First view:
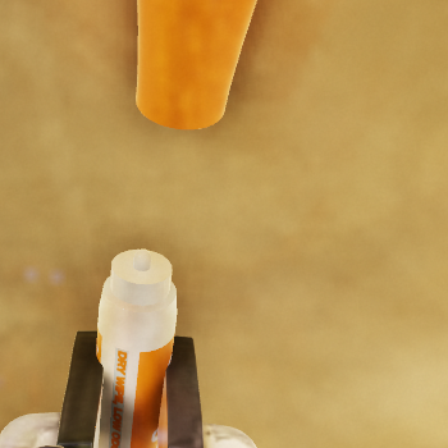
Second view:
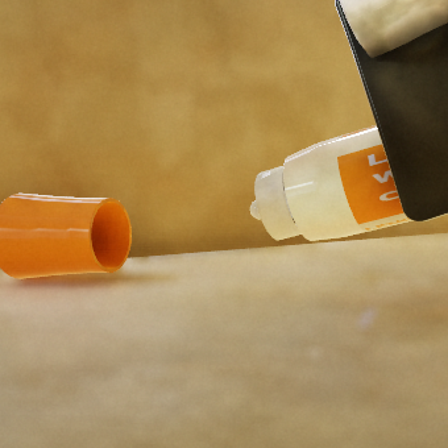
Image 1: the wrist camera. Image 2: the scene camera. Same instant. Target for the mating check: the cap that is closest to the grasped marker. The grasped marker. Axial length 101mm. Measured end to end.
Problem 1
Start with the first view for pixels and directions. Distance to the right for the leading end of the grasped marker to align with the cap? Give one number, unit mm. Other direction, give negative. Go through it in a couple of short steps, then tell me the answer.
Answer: Leading end at (143, 250), cap at (180, 103)
Gap along the axis ≈ 32.9 mm
Pushed straight in, it lands at (160, 116)
Its miss has a component of 18.6 px to the left
Scale that way ≈ 5.89 px/mm
Offset = 18.6 / 5.89 = 3.2 mm
So: 3.2
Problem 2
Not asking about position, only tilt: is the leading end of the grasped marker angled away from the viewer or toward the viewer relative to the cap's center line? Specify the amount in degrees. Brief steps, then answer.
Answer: Leading end at (143, 250)
50 mm back along its center line: (127, 418)
If it were straight, that would be at (127, 381)
The difference has a component of 39.8 px toward the viewer
At about 3.54 px/mm, that's 39.8 / 3.54 = 11.2 mm
Its rear end leans asin(11.2 / 50) = 13° that way, so its leading end points away from the viewer
So: 13° away
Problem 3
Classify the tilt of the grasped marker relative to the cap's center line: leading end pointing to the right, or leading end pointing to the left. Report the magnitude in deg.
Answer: 2° left
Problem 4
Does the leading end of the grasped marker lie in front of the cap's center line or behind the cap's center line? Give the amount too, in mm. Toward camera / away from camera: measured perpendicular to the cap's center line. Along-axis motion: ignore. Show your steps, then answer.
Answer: The first view: leading end at (143, 250), cap at (180, 103)
The second view: leading end at (250, 211), cap at (111, 235)
Let g be the gap along the axis, d the offset away from the first view's camera, and s the offset to the right in the first view
s ≈ -3.2 mm
In the first view it looks 30.2 mm out along the axis: 0.84 g - 0.54 d - 0.01 s = 30.2
In the second view it looks -4.1 mm across the axis (down is positive): 0.99 d - 0.14 s = -4.1
Solving: g = 33.0 mm, d = -4.6 mm
So: 4.6 mm in front
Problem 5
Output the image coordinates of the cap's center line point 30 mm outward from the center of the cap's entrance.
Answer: (162, 226)
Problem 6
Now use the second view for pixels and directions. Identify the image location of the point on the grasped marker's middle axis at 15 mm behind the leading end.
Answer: (327, 190)
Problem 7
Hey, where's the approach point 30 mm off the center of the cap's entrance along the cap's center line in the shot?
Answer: (244, 234)
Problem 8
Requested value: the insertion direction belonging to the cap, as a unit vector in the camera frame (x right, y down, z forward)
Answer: [-0.92, 0.02, 0.39]
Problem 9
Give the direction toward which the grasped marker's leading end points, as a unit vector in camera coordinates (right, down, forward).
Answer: [-0.90, 0.25, 0.37]
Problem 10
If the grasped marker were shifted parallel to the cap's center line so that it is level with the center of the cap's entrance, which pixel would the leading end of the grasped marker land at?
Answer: (100, 214)
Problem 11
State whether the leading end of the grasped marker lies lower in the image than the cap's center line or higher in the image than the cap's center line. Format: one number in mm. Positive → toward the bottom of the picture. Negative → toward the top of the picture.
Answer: -4.2
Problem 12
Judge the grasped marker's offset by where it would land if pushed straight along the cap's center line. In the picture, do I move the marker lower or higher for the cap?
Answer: Move it lower in the picture.
